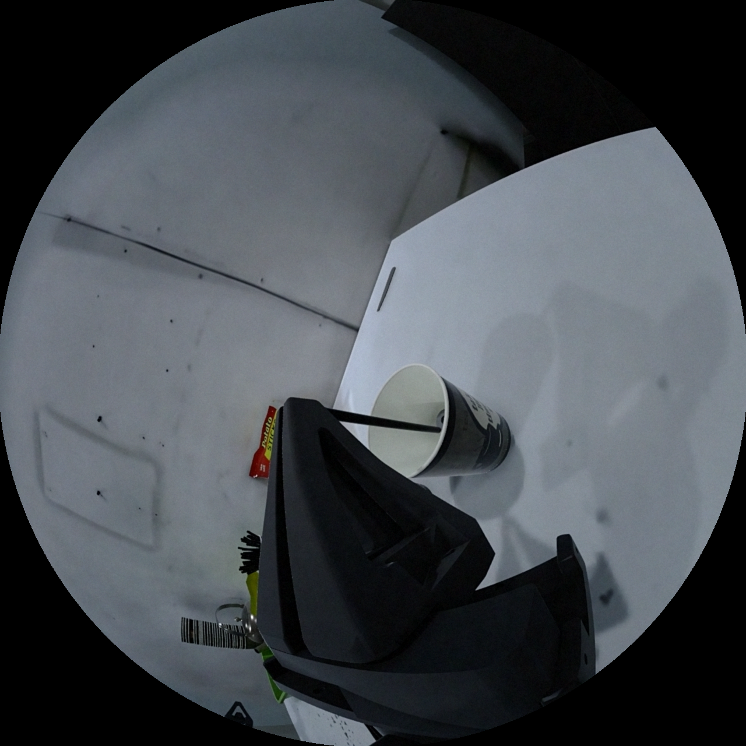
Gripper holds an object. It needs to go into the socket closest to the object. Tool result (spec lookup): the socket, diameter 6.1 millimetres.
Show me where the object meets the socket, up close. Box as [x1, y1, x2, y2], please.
[380, 390, 480, 490]
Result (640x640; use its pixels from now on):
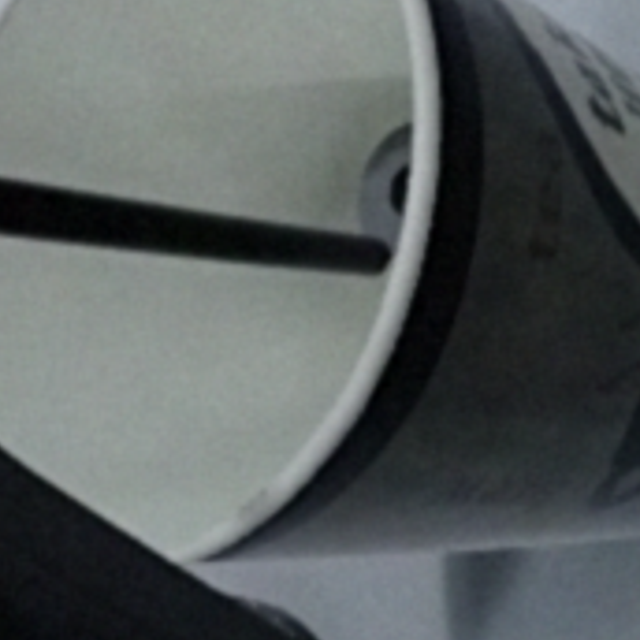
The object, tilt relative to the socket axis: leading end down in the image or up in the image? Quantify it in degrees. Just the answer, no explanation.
Up, 2°
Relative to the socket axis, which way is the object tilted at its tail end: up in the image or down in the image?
Down
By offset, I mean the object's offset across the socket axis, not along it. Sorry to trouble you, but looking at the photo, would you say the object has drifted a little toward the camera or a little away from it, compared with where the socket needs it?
toward
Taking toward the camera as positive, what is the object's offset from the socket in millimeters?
1.2 mm
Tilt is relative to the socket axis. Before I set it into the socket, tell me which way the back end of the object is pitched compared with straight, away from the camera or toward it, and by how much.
Toward the camera by 20°
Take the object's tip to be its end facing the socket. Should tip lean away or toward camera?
toward
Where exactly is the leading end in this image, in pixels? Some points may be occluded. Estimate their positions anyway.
(371, 257)
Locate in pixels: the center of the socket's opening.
(408, 189)
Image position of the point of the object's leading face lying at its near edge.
(390, 262)
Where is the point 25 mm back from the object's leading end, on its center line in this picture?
(266, 243)
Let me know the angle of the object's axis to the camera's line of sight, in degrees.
25°
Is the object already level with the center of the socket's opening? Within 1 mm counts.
No
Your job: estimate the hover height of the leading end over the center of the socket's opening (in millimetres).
3.9 mm
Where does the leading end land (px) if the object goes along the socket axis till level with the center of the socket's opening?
(394, 262)
